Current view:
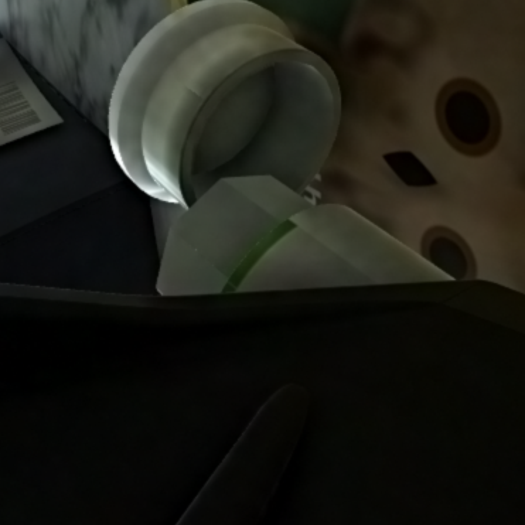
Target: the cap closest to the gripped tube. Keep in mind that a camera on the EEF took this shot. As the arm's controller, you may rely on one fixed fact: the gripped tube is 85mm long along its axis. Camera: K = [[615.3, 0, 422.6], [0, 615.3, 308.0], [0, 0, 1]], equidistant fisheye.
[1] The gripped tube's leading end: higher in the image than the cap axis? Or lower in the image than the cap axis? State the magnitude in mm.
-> Lower, 15.0 mm
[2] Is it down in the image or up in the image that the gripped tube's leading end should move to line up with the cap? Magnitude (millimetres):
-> Up, 15.0 mm
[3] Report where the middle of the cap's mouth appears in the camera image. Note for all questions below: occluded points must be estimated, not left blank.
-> [266, 144]
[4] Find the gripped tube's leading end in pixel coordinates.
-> [224, 246]
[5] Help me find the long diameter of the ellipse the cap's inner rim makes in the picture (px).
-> 179 px
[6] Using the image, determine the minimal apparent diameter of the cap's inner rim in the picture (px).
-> 118 px
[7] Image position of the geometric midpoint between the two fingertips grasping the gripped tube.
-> [469, 404]
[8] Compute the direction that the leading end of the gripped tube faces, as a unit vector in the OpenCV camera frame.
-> [-0.77, -0.55, 0.33]
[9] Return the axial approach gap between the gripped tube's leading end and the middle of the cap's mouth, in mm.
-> 3.6 mm
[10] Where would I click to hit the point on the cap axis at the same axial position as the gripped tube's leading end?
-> [281, 155]
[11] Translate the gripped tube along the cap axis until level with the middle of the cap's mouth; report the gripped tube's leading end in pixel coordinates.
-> [210, 233]
